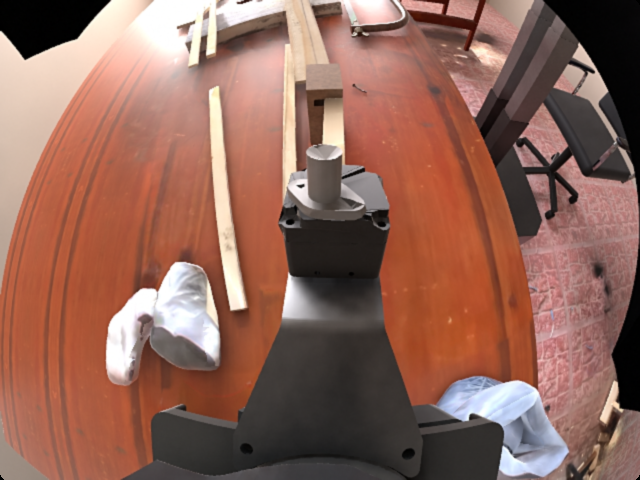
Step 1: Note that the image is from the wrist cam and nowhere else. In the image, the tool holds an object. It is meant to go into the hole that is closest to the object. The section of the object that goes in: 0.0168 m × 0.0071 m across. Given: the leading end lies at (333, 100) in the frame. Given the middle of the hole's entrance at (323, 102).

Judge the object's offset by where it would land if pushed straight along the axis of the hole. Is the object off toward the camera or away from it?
toward
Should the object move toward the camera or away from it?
away
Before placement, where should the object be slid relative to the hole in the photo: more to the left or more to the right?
It should be slid more to the left.
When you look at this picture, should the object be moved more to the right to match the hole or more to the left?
left
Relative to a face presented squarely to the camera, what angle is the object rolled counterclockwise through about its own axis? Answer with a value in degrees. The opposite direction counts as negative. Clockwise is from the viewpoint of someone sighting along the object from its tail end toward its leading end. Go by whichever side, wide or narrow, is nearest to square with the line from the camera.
+1.6
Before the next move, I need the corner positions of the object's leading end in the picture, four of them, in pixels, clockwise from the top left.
(324, 97), (342, 97), (342, 102), (324, 102)
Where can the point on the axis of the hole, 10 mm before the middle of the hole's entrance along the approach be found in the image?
(324, 109)
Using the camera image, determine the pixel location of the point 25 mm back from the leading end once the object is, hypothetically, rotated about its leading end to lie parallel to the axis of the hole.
(335, 118)
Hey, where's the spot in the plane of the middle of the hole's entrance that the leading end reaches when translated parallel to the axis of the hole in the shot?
(333, 99)
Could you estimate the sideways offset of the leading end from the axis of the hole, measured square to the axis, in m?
0.009
